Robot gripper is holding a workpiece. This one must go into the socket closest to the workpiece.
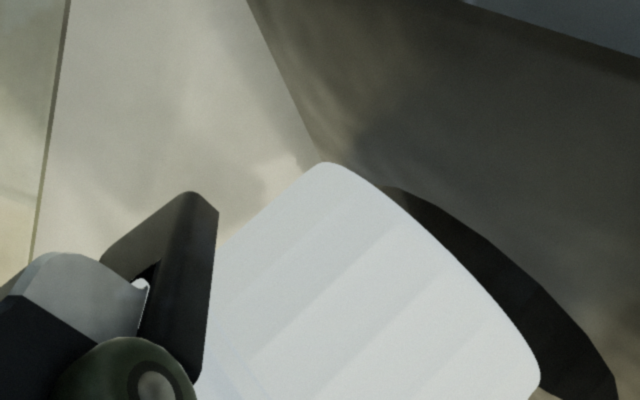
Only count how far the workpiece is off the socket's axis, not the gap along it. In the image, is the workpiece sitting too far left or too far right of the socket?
Left
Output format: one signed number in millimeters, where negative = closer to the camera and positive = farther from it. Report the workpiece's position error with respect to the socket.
-5
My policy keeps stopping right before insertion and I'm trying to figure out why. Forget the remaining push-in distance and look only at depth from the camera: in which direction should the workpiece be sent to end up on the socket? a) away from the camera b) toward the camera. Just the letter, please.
a
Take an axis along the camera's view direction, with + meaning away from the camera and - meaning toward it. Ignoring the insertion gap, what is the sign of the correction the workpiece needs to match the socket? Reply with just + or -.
+
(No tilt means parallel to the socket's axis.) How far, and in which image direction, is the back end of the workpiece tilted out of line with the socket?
2° to the left
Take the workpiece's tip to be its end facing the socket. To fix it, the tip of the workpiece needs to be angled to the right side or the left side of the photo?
It needs to be angled to the left side.
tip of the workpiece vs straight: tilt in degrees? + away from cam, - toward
-5°
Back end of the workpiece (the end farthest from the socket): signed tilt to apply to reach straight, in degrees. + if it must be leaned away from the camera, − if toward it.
-5°
